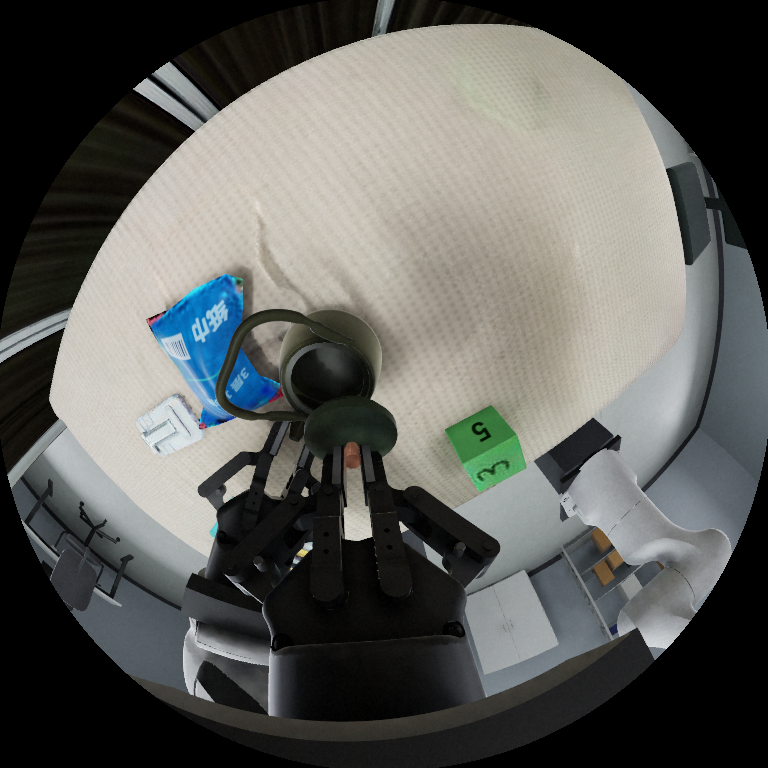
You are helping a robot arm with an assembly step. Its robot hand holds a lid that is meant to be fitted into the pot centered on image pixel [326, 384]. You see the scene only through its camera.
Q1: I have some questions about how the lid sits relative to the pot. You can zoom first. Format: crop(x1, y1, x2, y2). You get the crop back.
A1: crop(210, 280, 430, 500)
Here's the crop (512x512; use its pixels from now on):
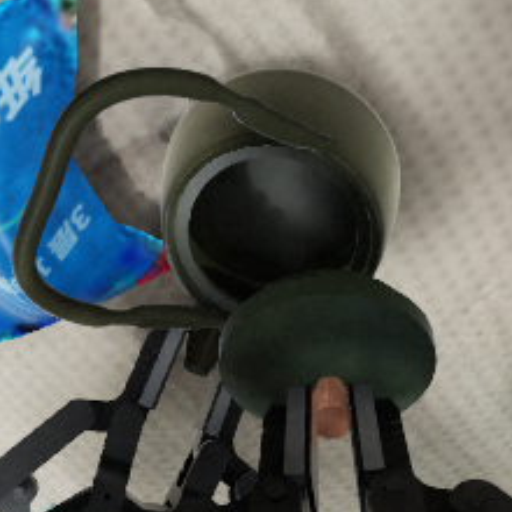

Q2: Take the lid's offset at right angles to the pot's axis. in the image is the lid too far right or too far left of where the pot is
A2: too far right

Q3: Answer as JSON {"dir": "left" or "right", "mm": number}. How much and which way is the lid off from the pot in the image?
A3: {"dir": "right", "mm": 19.8}

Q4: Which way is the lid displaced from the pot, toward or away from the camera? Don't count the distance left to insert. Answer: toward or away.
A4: away

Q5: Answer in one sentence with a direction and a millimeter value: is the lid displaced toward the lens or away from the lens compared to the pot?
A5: It is displaced 17.4 mm away from the lens.

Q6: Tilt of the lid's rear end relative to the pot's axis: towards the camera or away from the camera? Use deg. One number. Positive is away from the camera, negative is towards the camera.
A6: 13

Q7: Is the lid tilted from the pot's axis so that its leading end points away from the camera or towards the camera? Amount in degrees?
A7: 13° towards
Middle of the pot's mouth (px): x=271, y=243
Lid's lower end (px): x=326, y=335
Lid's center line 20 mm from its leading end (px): x=329, y=385
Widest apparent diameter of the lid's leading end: 177 px
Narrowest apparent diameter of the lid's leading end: 121 px
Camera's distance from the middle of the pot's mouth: 21.1 cm
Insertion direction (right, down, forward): [-0.12, -0.44, 0.89]
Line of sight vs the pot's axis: 27°
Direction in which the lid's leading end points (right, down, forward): [-0.12, -0.63, 0.77]
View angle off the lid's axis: 48°
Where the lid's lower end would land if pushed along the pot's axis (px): x=325, y=291
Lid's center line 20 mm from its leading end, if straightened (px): x=327, y=375
